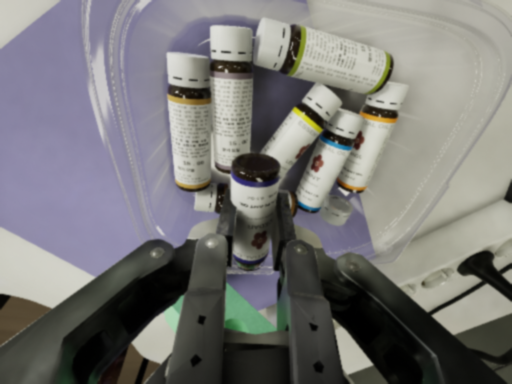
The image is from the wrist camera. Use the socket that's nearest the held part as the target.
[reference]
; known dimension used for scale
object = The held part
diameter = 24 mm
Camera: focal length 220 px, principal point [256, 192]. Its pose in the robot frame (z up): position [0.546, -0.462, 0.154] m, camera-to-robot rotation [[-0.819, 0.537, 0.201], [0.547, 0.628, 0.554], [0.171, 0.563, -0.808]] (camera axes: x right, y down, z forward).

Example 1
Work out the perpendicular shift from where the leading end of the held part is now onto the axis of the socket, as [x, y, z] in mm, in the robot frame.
[4.1, -3.6, 12.0]
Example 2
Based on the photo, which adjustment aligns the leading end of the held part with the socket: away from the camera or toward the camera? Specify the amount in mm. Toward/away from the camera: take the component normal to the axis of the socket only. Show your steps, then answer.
Leading end at [248, 259], socket at [233, 334]
Gap along the axis ≈ 75.3 mm
Pushed straight in, it lands at [238, 318]
Its miss has a component of 17.0 px away from the camera
Scale that way ≈ 1.31 px/mm
Offset = 17.0 / 1.31 = 13.0 mm
Answer: Toward, 13.0 mm
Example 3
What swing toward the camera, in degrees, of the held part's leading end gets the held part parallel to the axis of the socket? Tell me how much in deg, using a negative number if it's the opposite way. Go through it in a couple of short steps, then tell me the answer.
Leading end at [248, 259]
50 mm back along its center line: [253, 197]
If it were straight, that would be at [260, 197]
The difference has a component of 0.9 px toward the camera
At about 1.08 px/mm, that's 0.9 / 1.08 = 0.8 mm
Its back end leans asin(0.8 / 50) = 1° that way, so its leading end points away from the camera
Answer: 1
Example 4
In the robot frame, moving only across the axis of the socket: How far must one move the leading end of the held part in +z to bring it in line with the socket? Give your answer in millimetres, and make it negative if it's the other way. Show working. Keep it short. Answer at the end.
Move right ≈ -2.0 mm, along [-0.72, 0.64, 0.28]
Move away from the camera ≈ -13.0 mm, along [-0.21, 0.18, -0.96]
z: -2.0 × 0.28 + -13.0 × -0.96 = 11.9 mm
Answer: 11.9
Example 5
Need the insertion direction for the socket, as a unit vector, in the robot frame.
[0.66, 0.75, 0.00]
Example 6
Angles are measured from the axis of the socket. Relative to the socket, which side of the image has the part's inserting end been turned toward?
Right
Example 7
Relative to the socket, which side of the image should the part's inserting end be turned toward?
Left
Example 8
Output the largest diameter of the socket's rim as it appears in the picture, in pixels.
35 px
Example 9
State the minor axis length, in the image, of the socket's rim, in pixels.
32 px
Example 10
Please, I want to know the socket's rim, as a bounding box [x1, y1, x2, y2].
[216, 318, 249, 353]
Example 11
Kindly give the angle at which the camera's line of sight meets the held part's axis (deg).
39°
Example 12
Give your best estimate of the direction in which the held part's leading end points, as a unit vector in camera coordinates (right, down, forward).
[-0.07, 0.83, 0.56]
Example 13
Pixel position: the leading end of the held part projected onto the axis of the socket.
[242, 276]
